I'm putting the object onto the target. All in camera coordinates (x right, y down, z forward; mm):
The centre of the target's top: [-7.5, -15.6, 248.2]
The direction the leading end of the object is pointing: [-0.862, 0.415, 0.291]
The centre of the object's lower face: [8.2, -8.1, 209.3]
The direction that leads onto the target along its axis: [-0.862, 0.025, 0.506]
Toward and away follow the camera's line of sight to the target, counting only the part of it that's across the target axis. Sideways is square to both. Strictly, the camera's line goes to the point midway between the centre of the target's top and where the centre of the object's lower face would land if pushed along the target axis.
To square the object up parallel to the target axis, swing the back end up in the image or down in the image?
Down

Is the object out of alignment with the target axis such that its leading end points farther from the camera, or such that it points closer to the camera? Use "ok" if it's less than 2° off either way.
Closer

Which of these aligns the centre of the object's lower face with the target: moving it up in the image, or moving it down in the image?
Up

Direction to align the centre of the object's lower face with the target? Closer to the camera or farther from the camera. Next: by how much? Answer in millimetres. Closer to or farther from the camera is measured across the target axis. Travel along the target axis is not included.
Farther, 26.2 mm
